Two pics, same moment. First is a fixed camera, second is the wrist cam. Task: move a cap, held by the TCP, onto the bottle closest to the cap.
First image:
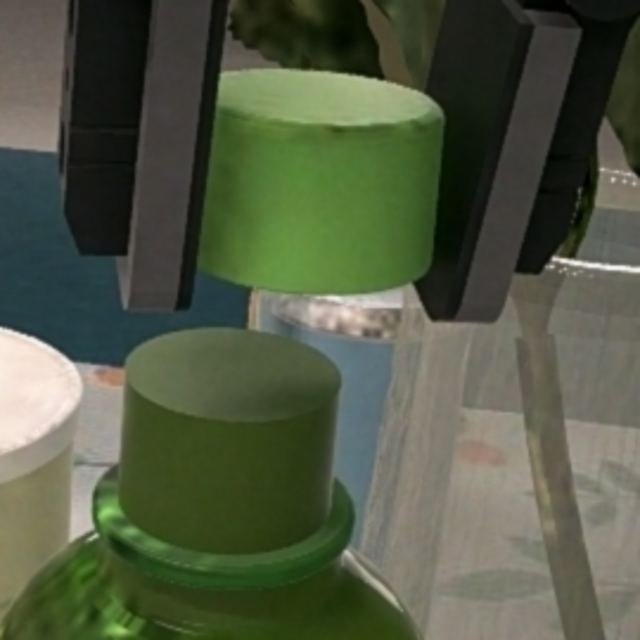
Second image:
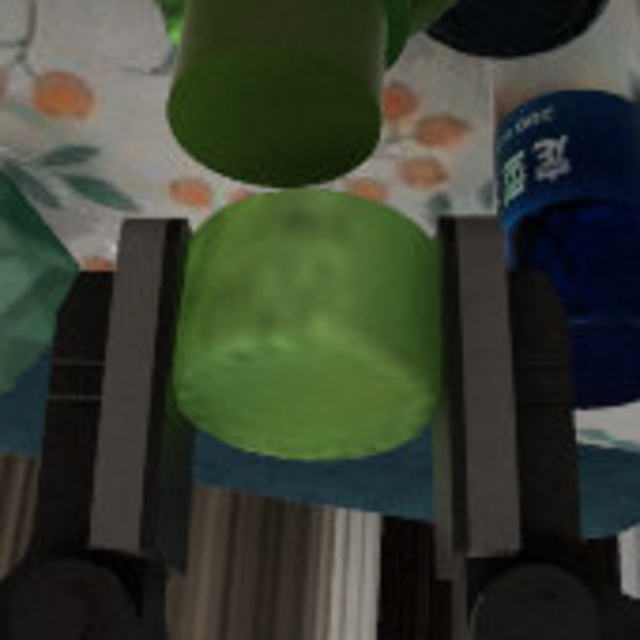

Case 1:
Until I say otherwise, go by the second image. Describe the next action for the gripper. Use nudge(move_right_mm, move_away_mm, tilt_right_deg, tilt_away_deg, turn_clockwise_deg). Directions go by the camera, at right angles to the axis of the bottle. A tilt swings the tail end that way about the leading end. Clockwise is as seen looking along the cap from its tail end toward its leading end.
nudge(-6.3, -4.6, 0, 1, 0)
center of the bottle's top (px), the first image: (233, 371)
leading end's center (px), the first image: (302, 250)
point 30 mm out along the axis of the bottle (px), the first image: (251, 129)
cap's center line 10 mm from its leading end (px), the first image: (309, 165)
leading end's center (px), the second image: (314, 267)
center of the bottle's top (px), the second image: (273, 121)
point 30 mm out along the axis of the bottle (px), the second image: (250, 338)
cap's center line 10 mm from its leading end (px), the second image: (309, 342)
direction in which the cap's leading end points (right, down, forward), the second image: [0.06, -0.84, 0.54]
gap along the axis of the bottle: 17.4 mm
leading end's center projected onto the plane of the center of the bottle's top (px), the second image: (323, 151)
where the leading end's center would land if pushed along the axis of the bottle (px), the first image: (290, 389)
